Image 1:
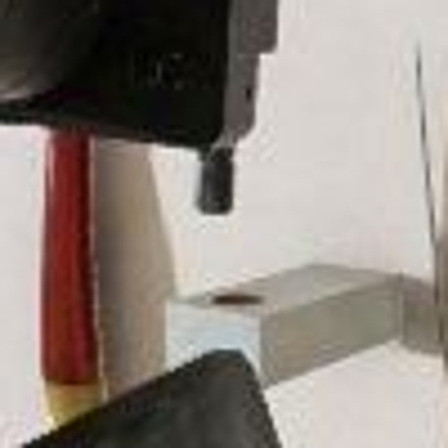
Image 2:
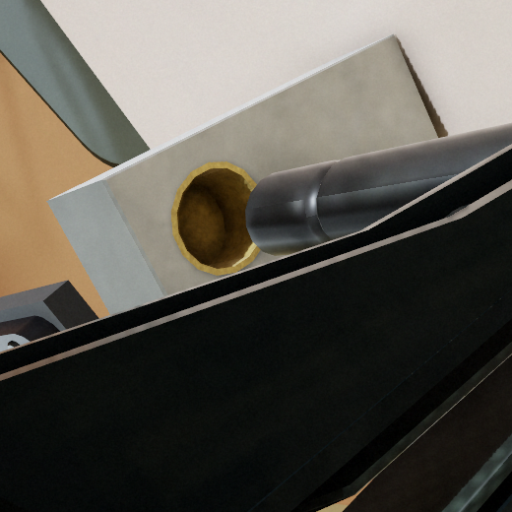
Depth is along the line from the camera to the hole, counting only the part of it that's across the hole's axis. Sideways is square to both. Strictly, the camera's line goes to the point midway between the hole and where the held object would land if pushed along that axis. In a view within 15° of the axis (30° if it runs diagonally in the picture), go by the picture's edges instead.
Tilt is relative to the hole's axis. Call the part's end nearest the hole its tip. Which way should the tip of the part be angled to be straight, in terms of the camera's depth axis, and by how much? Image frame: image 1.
Toward the camera, 3°

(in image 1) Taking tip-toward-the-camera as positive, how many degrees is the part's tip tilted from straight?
-3 degrees

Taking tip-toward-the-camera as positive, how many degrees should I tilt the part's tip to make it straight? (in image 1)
3 degrees

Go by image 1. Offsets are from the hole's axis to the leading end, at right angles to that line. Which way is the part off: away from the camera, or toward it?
toward

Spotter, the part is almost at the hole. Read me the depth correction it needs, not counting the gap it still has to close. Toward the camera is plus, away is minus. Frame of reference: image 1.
-6.4 mm

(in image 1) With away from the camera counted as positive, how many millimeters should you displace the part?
6.4 mm

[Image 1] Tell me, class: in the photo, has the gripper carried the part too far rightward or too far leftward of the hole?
It has carried it too far leftward.

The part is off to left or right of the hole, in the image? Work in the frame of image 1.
Left

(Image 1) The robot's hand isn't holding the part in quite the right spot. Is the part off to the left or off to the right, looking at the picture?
It's off to the left.

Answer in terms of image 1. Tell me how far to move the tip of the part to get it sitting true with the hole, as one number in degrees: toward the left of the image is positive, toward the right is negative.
-2°
